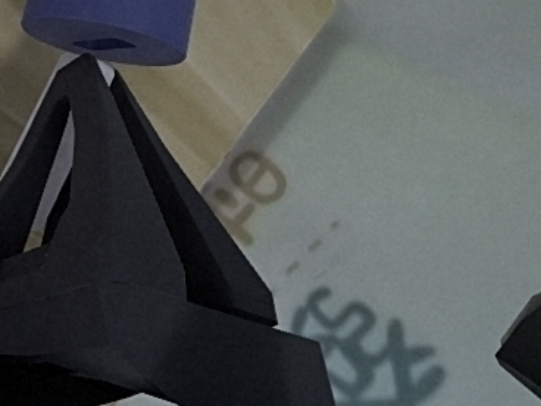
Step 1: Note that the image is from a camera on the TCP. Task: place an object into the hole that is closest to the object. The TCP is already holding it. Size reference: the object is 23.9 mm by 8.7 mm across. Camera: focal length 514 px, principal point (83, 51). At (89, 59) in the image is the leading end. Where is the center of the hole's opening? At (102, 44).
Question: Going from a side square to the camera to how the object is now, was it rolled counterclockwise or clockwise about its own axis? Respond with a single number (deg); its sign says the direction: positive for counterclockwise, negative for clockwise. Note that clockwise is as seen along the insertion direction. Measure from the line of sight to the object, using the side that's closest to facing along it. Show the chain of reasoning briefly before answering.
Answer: Across its leading end, its midline runs from (79, 54) to (98, 65)
Square to the camera, that would run from (77, 54) to (100, 65)
So it's rolled about 32° clockwise
Answer: -32
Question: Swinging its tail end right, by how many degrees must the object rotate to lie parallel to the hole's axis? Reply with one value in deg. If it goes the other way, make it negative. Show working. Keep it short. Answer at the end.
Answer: Leading end at (89, 59)
10 mm back along its center line: (75, 88)
If it were straight, that would be at (82, 90)
The difference has a component of 7.6 px left
At about 3.19 px/mm, that's 7.6 / 3.19 = 2.4 mm
Its tail end leans asin(2.4 / 10) = 14° that way, so its leading end points right
Answer: 14
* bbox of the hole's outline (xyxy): [67, 37, 140, 50]
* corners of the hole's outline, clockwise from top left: (67, 42), (114, 37), (140, 47), (91, 50)
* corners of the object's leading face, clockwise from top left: (61, 50), (99, 58), (119, 70), (79, 60)
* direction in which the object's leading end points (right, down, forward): [0.43, -0.89, 0.15]
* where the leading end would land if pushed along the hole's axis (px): (92, 45)
